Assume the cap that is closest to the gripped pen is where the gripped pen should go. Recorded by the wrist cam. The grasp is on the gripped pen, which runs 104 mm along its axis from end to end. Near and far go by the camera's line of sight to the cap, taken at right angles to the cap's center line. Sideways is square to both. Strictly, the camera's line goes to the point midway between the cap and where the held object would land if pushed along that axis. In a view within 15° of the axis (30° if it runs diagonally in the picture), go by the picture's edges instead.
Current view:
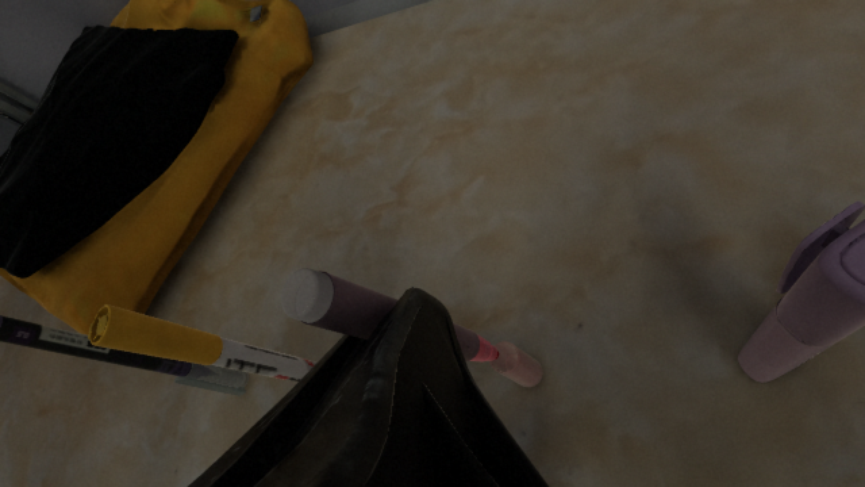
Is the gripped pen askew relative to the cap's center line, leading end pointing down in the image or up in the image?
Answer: Up
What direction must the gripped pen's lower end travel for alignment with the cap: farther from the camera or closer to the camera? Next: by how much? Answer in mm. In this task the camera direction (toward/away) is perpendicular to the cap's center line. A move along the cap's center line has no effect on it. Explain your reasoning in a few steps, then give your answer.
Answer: Leading end at (496, 355), cap at (504, 357)
Gap along the axis ≈ 3.7 mm
Pushed straight in, it lands at (499, 356)
Its miss has a component of 4.7 px farther from the camera
Scale that way ≈ 2.47 px/mm
Offset = 4.7 / 2.47 = 1.9 mm
Answer: 1.9 mm closer
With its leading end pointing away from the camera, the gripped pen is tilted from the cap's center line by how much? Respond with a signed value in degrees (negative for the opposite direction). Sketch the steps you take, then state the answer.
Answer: If it were straight, the gripped pen would be seen about 19° from end-on
It's seen about 24° from end-on
Its rear end leans 24 - 19 = 5° farther from the camera, so its leading end points closer to the camera
Answer: -5
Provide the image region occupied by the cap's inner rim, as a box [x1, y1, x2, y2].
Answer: [490, 343, 517, 371]
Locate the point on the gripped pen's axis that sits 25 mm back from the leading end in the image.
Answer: (467, 345)
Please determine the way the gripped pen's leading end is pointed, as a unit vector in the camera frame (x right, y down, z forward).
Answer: [0.51, 0.32, 0.80]
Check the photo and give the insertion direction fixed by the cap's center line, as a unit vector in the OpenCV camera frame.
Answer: [0.41, 0.37, 0.83]
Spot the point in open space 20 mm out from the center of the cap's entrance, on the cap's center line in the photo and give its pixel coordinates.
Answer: (488, 347)
